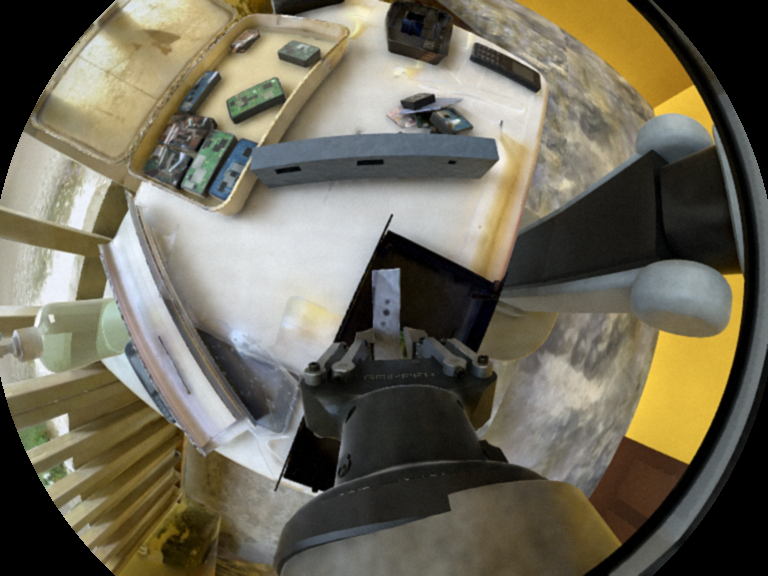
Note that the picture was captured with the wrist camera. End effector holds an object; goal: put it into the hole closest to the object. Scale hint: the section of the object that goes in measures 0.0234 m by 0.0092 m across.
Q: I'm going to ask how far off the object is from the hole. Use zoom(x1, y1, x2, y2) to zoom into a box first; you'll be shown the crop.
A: zoom(210, 100, 500, 390)
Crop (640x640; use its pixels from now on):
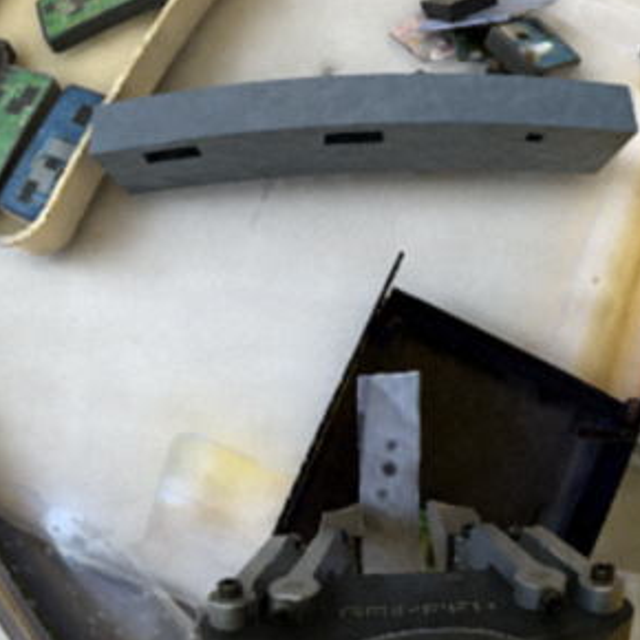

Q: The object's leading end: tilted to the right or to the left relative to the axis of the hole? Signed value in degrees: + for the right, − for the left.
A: 1

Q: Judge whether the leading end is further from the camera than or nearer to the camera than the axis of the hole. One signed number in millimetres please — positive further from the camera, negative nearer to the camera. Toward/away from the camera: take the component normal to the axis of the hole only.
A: -6.1

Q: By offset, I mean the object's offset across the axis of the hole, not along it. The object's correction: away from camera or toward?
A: Away from the camera.

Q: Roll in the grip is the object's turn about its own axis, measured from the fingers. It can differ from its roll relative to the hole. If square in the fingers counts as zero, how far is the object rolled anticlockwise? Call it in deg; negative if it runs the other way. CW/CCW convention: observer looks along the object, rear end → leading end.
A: -1

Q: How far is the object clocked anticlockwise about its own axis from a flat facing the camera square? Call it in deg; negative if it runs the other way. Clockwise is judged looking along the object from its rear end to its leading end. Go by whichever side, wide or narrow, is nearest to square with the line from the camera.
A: -3

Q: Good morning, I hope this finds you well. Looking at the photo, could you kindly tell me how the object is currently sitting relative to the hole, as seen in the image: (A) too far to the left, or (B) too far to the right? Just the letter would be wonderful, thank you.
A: B

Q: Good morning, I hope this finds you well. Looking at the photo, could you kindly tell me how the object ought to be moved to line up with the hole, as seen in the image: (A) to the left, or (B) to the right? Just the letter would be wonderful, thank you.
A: A

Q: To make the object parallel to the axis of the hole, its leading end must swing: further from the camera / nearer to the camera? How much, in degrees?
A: further, 6 degrees

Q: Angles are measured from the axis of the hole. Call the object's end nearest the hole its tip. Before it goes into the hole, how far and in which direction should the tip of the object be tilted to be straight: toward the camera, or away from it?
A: 6° away from the camera

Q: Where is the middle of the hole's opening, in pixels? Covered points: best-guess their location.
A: [353, 137]

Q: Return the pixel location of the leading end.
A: [388, 373]

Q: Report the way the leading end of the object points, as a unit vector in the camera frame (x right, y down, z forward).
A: [-0.04, -0.99, -0.09]

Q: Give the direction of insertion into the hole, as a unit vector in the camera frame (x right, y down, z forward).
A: [-0.06, -1.00, 0.01]

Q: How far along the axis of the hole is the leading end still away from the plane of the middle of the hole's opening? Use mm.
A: 100.1 mm

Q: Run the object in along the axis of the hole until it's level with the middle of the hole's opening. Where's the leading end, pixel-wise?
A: [374, 130]

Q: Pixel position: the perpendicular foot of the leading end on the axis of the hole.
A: [366, 376]
